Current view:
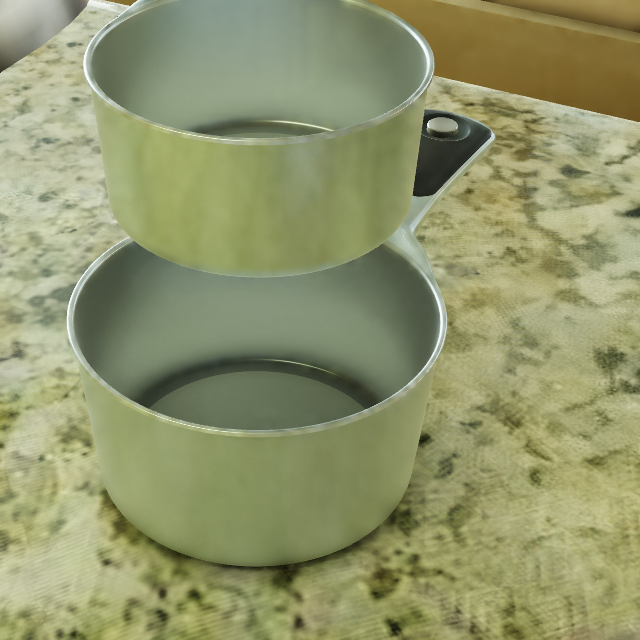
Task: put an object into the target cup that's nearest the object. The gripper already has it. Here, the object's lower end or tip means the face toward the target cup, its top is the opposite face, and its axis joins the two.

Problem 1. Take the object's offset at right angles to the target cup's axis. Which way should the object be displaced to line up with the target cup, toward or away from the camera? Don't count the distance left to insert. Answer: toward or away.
toward
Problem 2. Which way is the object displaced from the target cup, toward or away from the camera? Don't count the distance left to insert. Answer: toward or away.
away
